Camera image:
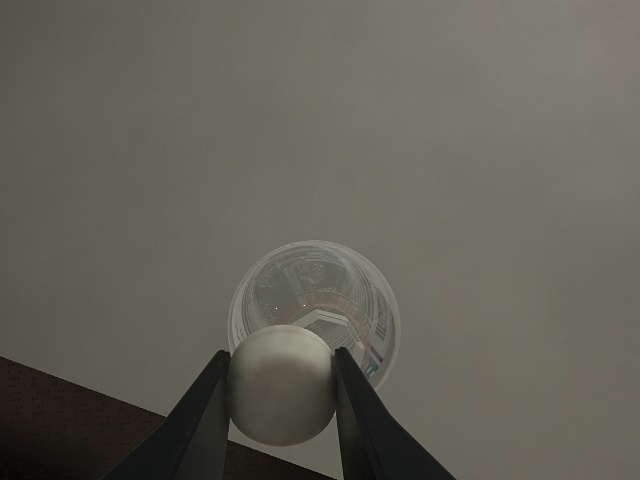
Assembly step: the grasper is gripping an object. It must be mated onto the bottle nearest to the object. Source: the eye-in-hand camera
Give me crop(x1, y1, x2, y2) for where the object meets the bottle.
crop(160, 150, 460, 450)
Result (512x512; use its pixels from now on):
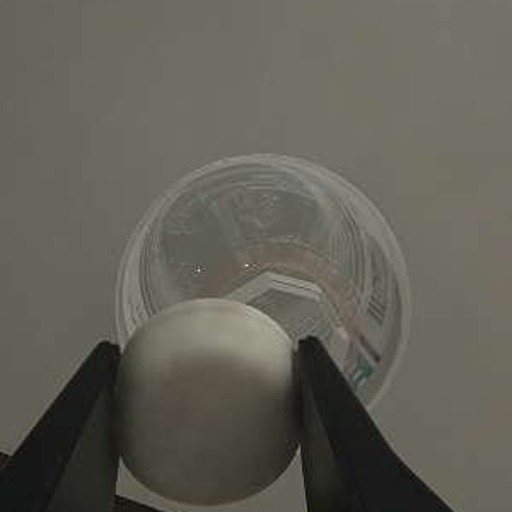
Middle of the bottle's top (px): [280, 350]
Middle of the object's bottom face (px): [209, 382]
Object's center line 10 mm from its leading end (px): [208, 420]
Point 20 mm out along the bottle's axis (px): [290, 382]
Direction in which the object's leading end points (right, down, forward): [-0.06, -0.28, 0.96]
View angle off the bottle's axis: 13.3°
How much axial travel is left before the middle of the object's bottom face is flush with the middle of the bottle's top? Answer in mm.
Can't tell exactly from nearly end-on: about 5 to 20 mm. A look from the side would settle it.
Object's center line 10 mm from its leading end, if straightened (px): [209, 400]
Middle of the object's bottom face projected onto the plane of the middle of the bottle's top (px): [210, 370]
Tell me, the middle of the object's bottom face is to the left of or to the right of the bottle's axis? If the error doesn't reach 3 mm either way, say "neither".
Left
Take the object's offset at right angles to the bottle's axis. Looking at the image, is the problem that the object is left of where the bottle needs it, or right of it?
It's left of it.
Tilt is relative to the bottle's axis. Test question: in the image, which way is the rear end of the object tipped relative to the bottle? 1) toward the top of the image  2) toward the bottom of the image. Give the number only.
2
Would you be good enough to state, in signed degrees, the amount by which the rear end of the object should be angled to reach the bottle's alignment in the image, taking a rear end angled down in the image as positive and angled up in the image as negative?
-16.9°
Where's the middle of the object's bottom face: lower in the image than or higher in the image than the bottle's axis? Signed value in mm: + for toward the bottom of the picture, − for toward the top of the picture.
3.1
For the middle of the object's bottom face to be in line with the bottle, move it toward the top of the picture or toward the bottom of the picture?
Up
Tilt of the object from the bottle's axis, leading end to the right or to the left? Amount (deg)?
0.4° right
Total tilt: 16.9°
